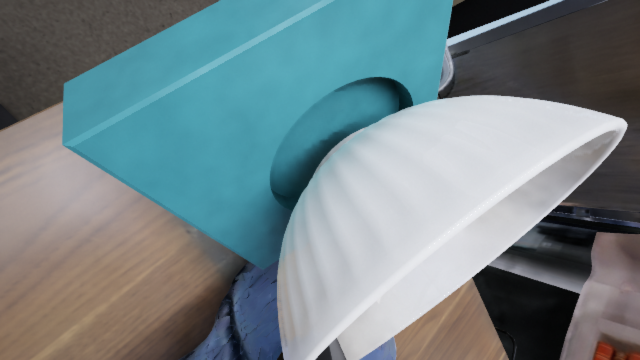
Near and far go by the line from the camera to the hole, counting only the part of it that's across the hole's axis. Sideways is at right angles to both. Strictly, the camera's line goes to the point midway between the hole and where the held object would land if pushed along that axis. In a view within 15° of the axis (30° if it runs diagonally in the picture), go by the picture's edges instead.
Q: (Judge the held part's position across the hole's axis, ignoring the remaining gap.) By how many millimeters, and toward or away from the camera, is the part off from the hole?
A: 14 mm away from the camera.
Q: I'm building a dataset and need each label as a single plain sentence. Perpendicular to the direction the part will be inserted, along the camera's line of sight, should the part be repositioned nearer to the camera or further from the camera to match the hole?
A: It should be repositioned nearer to the camera.
